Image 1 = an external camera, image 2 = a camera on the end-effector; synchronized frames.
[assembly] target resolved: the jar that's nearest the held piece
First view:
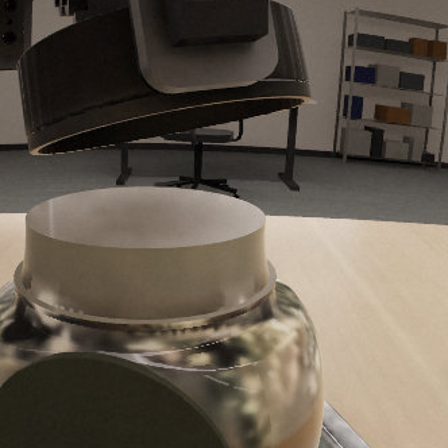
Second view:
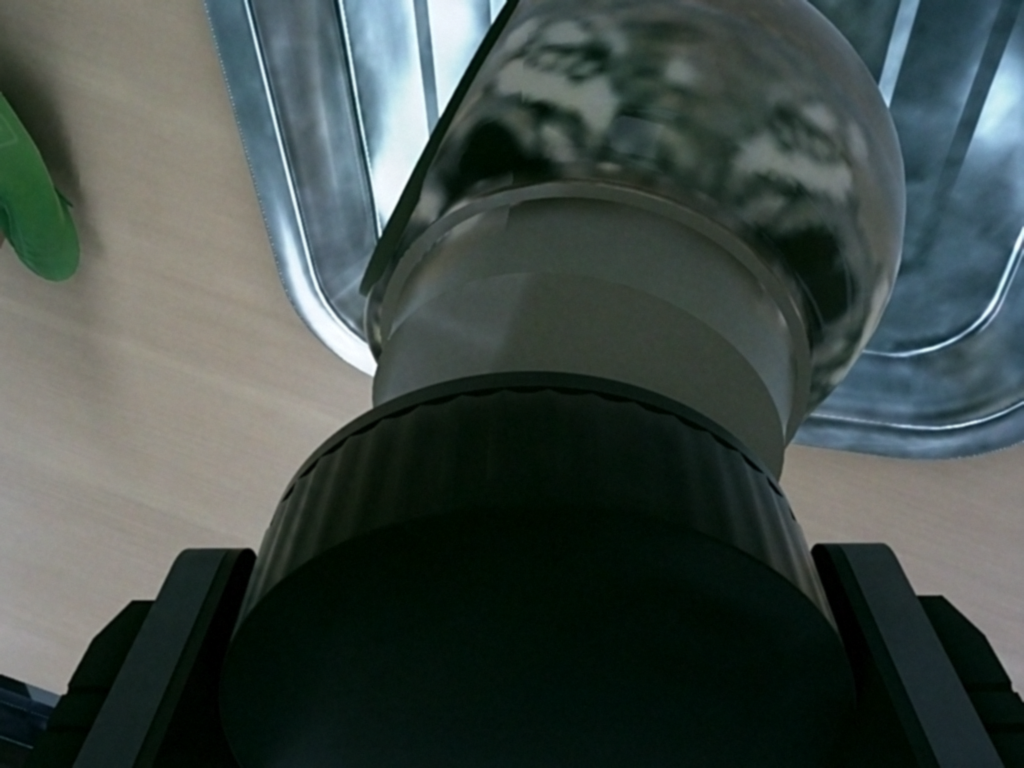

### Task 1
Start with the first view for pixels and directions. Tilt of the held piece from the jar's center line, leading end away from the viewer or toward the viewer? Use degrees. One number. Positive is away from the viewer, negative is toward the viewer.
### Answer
-10.1
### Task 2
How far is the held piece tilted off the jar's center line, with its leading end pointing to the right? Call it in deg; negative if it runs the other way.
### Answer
12.1
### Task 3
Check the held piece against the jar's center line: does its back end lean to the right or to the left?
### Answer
left
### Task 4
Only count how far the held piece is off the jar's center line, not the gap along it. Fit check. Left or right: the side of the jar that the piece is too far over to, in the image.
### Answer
Right
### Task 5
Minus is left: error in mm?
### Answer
5 mm
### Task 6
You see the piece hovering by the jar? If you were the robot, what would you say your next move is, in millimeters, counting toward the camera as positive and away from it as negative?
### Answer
+1 mm
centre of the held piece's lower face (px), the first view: (170, 125)
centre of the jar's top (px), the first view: (145, 210)
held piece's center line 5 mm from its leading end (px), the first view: (166, 103)
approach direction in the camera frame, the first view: [-0.05, 0.92, 0.39]
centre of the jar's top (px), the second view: (566, 445)
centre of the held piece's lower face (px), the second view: (532, 592)
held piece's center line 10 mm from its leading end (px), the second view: (532, 661)
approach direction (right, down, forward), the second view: [0.24, -0.66, 0.72]
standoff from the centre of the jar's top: 20 mm
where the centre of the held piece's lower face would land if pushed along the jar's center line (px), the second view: (563, 471)
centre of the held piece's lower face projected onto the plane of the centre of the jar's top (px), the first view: (168, 210)
